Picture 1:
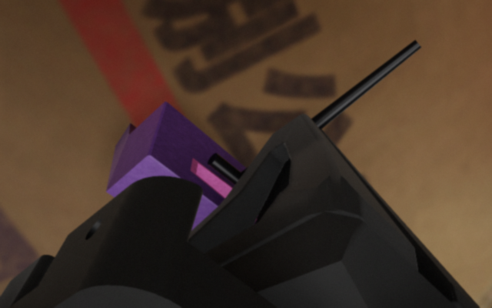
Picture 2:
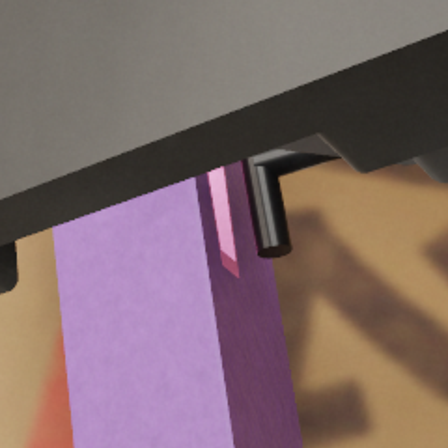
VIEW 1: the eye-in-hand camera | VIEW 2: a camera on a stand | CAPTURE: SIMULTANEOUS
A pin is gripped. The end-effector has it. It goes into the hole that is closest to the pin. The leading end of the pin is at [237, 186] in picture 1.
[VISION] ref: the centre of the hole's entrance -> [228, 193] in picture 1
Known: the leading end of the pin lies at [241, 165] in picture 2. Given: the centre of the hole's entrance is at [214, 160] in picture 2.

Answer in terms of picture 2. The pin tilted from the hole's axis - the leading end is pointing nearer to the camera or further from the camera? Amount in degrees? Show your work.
If it were straight, the pin would be seen about 76° from end-on
It's seen about 78° from end-on
Its rear end leans 78 - 76 = 2° further from the camera, so its leading end points nearer to the camera
Answer: 2 deg nearer
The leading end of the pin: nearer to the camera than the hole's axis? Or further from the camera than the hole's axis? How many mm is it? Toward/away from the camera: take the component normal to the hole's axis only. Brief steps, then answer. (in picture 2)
Picture 2: leading end at [241, 165], hole at [214, 160]
Picture 1: leading end at [237, 186], hole at [228, 193]
Let g be the gap along the axis, d the offset away from picture 2's camera, and s the offset downward in picture 2
s ≈ 1.7 mm
In picture 2 it looks 3.4 mm out along the axis: 0.97 g + 0.26 d = 3.4
In picture 1 it looks -0.1 mm across the axis (down is positive): -0.83 d + 0.56 s = -0.1
Solving: g = 3.2 mm, d = 1.3 mm
Answer: 1.3 mm further
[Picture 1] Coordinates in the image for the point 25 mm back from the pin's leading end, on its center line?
[291, 143]
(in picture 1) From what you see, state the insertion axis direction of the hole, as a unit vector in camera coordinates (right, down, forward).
[-0.72, 0.55, 0.42]
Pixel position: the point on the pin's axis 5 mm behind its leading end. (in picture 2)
[276, 155]
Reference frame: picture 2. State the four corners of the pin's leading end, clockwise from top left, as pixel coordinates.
[221, 73], [230, 85], [262, 260], [252, 251]
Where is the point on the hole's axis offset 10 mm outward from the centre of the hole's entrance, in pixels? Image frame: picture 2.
[283, 140]
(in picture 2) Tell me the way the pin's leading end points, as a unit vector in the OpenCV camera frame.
[-0.86, 0.25, 0.45]
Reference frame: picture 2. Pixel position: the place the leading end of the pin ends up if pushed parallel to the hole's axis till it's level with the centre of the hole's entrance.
[219, 171]
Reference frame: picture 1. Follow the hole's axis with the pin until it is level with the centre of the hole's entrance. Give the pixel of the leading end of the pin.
[230, 190]
